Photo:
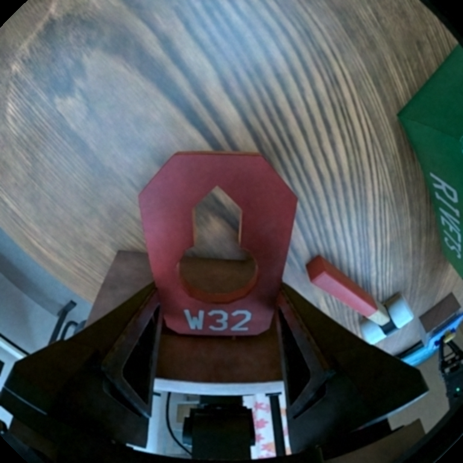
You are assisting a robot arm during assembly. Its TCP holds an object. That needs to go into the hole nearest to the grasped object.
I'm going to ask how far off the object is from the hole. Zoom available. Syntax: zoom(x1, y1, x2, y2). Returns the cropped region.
zoom(90, 110, 350, 370)
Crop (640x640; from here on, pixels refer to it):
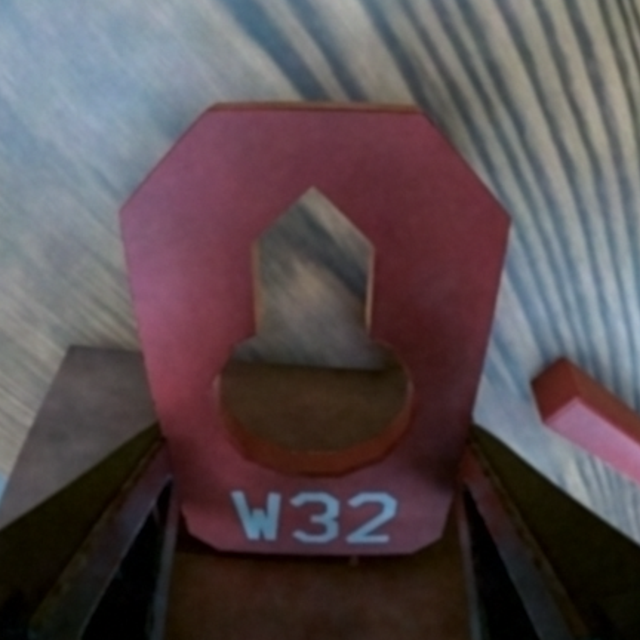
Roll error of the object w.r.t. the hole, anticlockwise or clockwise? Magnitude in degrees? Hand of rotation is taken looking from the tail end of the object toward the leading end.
Clockwise, 0.7°
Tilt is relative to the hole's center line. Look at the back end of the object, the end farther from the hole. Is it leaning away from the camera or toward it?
Away
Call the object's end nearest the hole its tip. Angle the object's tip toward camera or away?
away
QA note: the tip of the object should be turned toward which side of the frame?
Left
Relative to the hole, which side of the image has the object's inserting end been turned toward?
Right
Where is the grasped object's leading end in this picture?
[315, 542]
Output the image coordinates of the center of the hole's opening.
[237, 544]
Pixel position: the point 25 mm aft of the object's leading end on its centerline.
[314, 472]
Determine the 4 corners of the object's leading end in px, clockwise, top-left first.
[217, 525], [414, 529], [417, 552], [213, 549]
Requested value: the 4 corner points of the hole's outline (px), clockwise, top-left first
[126, 516], [356, 536], [357, 565], [119, 544]
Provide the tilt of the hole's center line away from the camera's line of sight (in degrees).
25.8°
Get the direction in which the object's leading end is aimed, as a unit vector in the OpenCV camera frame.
[-0.03, 0.87, 0.49]
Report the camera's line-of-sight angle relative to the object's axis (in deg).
34.0°
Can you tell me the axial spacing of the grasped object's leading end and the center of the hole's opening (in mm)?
3.6 mm
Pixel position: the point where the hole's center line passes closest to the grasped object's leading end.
[236, 537]
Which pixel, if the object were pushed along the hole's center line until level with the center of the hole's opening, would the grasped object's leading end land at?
[314, 548]
